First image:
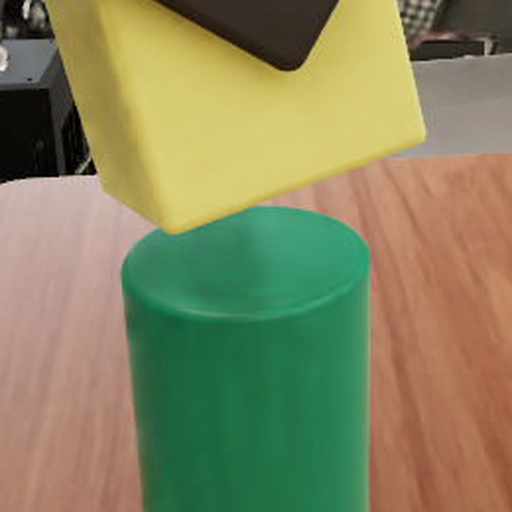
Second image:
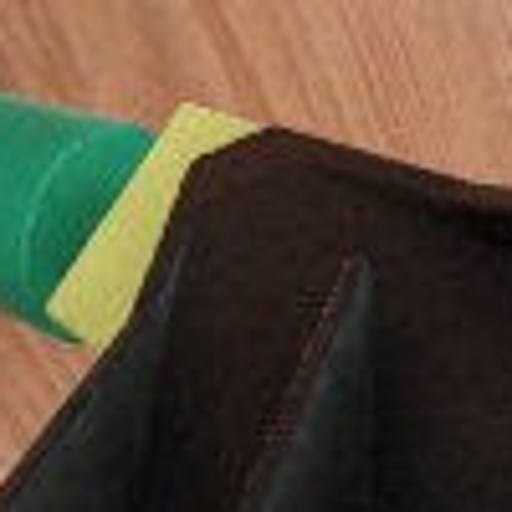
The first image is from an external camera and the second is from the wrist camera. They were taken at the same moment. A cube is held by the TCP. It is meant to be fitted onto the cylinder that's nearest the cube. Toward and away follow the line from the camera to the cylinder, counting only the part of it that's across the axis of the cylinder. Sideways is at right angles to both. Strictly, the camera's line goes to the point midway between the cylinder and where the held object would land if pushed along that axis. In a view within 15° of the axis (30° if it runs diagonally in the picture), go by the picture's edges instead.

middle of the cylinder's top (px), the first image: (247, 253)
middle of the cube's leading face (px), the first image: (259, 170)
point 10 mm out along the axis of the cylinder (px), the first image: (243, 176)
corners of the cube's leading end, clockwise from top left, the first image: (102, 195), (327, 118), (432, 142), (168, 241)
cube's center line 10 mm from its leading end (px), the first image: (235, 86)
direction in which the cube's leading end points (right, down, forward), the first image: [0.23, 0.94, 0.25]
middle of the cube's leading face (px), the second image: (192, 257)
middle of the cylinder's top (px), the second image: (114, 234)
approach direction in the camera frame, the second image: [-0.75, -0.10, 0.65]
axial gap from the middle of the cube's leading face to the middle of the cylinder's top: 11.5 mm
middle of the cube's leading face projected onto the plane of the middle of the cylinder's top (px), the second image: (129, 236)
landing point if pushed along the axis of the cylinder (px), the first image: (263, 260)

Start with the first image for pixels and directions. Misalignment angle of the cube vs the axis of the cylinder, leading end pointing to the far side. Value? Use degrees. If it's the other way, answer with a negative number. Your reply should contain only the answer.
-9

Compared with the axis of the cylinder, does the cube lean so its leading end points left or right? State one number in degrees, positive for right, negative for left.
13

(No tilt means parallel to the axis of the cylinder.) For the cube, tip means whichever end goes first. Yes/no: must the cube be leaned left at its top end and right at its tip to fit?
no

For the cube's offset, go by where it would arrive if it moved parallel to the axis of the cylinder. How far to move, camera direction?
2.1 mm away from the camera.

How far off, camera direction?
2.1 mm too close to the camera.

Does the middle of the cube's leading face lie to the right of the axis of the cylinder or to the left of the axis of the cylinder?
right

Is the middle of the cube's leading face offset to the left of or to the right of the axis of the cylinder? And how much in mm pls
1.9 mm right

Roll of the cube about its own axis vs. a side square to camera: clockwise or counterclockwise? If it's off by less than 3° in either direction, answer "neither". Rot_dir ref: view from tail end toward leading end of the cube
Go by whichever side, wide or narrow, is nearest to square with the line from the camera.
counterclockwise

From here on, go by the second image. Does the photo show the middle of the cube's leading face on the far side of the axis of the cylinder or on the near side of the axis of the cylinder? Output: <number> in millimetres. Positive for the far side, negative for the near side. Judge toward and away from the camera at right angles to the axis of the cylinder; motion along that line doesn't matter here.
2.8

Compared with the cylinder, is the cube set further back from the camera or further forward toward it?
Further back
